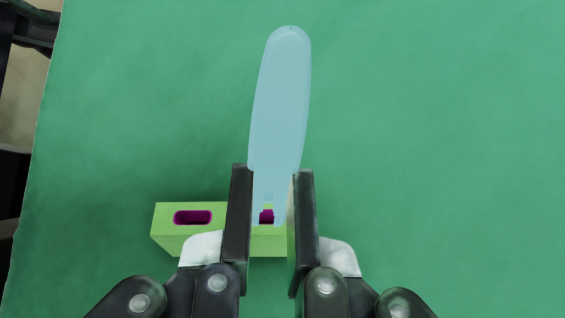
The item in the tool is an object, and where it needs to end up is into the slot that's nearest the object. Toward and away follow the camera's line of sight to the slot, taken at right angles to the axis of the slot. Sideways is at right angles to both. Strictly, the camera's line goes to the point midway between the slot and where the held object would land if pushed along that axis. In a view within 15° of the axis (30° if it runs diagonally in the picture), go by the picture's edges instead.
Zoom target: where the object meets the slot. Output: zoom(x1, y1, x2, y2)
zoom(190, 130, 350, 290)
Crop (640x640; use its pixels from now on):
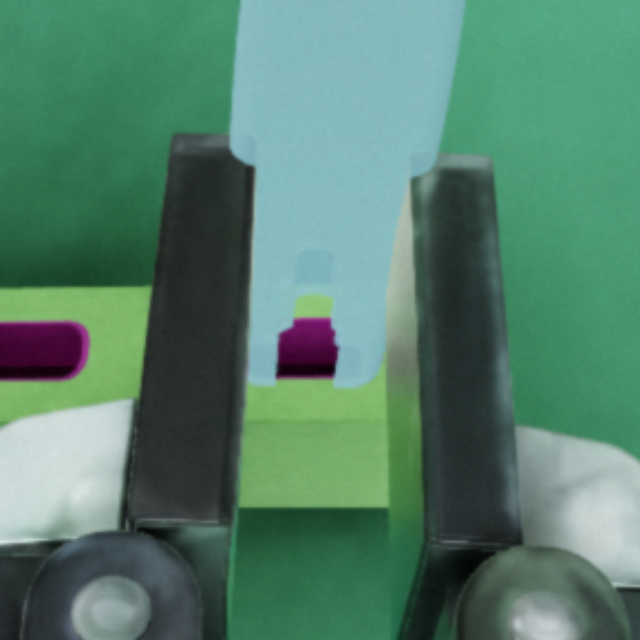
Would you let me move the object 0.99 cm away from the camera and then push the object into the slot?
Not yet. Tilt the object's rear end 9 degrees left and 5 degrees away from the camera, pivoting on its leading end. Then make that move, and push it straight in.
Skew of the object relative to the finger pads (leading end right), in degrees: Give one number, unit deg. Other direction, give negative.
0
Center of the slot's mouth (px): (303, 348)
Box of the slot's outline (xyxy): [229, 320, 377, 376]
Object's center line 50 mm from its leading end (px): (331, 159)
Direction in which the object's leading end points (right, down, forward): [-0.08, 0.47, 0.88]
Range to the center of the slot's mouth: 20.8 cm
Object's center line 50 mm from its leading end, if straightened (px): (223, 144)
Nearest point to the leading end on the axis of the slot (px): (279, 283)
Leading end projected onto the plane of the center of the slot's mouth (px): (327, 421)
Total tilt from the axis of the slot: 11 degrees
